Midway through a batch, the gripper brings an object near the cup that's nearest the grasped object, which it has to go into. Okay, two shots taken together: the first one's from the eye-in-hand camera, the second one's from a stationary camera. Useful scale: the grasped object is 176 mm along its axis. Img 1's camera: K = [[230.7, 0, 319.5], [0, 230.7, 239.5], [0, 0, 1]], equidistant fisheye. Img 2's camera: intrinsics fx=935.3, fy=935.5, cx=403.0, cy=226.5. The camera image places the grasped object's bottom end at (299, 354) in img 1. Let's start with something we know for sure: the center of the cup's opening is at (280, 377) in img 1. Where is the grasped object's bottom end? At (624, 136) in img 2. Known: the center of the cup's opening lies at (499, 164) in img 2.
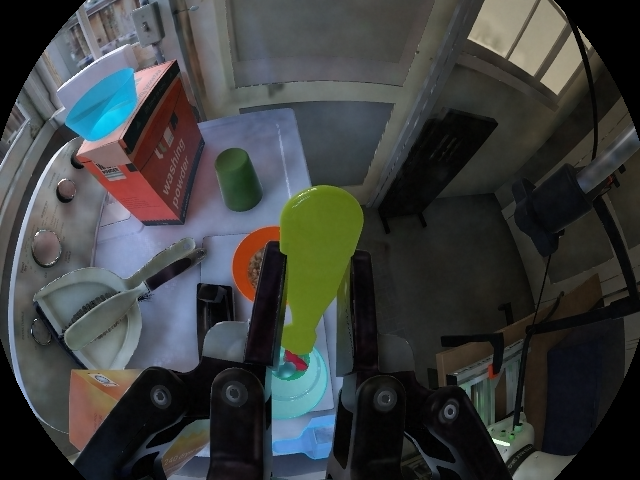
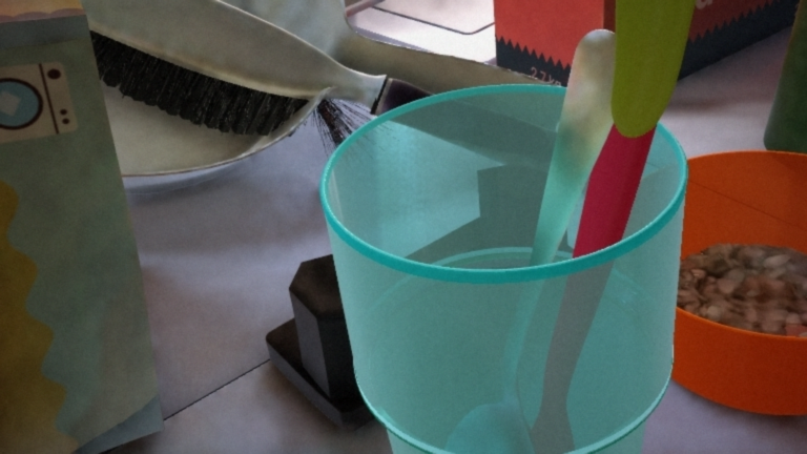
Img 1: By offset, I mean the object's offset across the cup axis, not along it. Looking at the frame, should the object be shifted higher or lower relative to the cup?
Lower
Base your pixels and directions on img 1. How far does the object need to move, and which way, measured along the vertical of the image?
23.0 mm toward the bottom
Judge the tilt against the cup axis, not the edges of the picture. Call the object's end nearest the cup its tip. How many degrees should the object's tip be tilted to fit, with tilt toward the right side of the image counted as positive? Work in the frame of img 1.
2.7°
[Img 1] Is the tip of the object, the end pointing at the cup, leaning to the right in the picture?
No
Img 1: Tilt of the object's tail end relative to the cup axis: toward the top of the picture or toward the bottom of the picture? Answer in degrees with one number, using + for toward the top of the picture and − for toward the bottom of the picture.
17.3
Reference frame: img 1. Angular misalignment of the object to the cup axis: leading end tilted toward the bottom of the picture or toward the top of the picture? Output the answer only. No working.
Down
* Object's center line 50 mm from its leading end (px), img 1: (303, 340)
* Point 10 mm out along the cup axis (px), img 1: (279, 379)
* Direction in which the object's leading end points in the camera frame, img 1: [-0.13, 0.64, 0.76]
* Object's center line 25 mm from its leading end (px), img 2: (656, 30)
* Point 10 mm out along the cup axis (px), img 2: (497, 126)
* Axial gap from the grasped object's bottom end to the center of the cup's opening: 6.0 mm
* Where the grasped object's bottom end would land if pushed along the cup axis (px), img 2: (623, 159)
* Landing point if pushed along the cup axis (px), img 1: (299, 353)
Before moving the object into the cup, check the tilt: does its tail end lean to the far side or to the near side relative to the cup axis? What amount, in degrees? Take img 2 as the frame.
Far side, 8.9°
